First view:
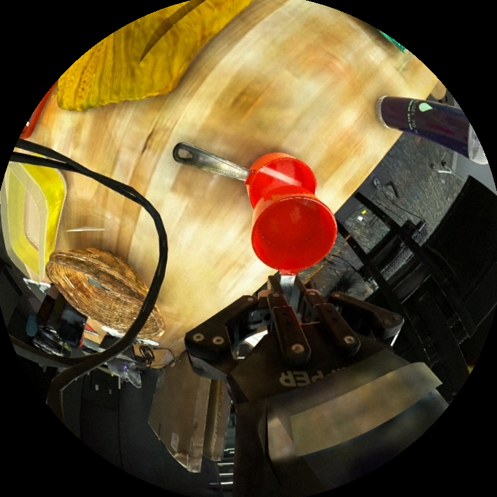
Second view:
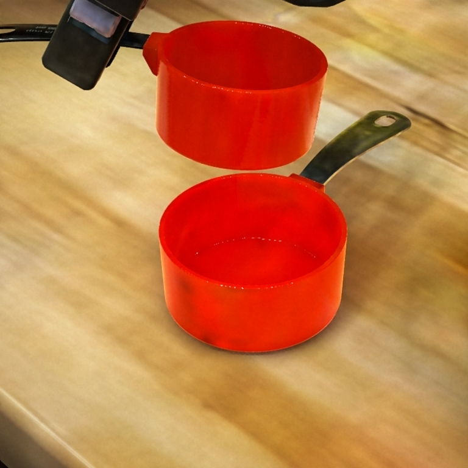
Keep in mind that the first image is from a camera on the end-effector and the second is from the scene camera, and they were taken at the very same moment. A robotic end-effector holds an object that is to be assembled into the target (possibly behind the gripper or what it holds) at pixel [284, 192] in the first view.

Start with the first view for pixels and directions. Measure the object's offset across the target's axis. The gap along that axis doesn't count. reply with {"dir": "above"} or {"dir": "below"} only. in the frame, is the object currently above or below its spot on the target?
{"dir": "below"}

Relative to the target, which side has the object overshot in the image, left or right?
Left

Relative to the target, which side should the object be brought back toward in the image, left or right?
Right

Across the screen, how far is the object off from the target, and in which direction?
8.2 mm to the left

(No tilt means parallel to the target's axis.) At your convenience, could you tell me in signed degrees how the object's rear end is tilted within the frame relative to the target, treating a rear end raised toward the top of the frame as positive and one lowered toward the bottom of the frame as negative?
+5°

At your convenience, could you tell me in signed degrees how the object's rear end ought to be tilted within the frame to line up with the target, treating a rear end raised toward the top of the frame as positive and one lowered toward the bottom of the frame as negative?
-5°

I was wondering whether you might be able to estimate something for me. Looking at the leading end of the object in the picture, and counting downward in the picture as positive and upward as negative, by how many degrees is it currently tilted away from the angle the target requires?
+5°

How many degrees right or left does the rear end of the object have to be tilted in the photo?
8° right.

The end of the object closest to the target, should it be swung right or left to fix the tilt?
It should be swung left.
